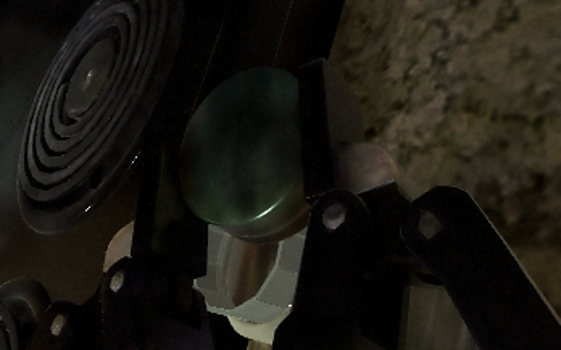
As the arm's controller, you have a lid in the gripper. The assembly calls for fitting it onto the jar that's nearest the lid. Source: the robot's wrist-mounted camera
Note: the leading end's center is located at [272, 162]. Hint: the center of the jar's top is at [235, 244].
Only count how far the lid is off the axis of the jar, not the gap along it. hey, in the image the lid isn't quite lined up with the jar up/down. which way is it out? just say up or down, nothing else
up

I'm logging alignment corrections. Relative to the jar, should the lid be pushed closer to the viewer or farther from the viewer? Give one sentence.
It should be pushed farther from the viewer.

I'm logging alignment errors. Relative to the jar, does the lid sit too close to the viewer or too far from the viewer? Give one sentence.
It sits too close to the viewer.

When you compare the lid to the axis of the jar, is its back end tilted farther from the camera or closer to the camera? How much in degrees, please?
Closer, 11°
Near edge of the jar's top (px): [277, 267]
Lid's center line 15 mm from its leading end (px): [241, 143]
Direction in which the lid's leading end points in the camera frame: [0.54, 0.43, 0.72]
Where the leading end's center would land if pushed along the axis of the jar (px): [288, 170]
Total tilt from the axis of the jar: 12°
